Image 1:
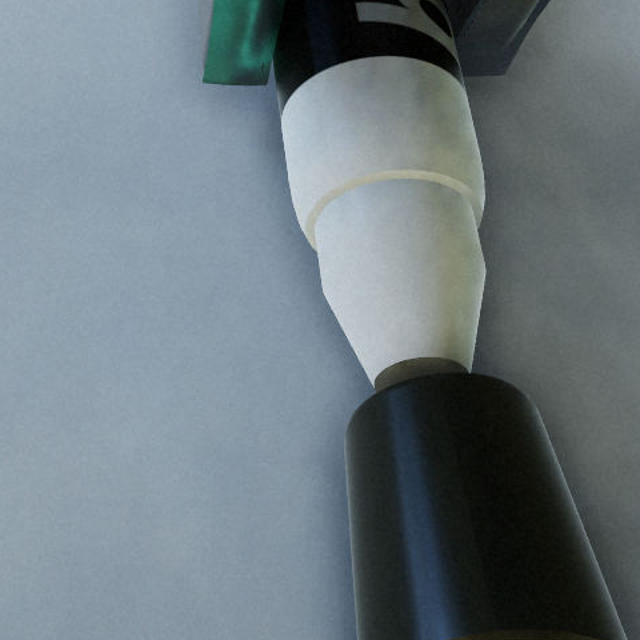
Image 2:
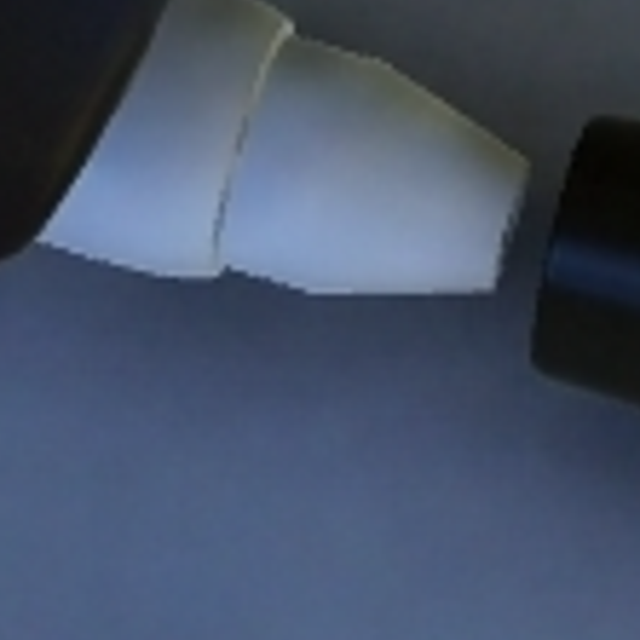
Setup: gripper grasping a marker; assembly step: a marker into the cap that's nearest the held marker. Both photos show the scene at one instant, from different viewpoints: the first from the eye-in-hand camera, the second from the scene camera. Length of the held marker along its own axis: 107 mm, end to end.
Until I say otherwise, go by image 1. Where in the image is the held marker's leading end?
(421, 381)
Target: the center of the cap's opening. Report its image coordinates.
(440, 426)
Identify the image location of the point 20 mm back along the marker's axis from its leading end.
(386, 188)
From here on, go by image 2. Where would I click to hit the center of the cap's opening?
(564, 243)
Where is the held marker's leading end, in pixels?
(511, 226)
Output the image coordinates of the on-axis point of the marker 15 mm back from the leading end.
(270, 154)
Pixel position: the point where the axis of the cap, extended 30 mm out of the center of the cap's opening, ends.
(86, 131)
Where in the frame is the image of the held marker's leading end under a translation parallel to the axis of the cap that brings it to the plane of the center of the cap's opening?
(561, 237)
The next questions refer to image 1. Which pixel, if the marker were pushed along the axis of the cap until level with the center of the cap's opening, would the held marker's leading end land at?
(428, 413)
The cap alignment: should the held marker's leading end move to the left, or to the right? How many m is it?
0.0007 m right
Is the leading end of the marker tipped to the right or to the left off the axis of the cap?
Left
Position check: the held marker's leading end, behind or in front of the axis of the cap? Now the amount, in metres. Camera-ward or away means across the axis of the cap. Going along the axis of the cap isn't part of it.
0.0023 m in front
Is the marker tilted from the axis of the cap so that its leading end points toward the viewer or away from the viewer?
Away
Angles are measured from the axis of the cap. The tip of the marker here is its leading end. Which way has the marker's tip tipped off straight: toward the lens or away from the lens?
Away from the lens, by 4°.
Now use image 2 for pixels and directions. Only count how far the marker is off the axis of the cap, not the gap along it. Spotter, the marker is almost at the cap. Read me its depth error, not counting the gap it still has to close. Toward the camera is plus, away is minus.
+2.4 mm
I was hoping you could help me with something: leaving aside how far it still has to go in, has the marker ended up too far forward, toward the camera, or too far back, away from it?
forward
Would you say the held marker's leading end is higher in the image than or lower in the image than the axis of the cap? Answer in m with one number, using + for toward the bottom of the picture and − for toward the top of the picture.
-0.0003
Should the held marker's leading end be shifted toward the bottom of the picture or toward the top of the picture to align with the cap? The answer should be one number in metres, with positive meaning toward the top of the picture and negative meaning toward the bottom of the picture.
-0.0003
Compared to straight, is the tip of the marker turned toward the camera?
No
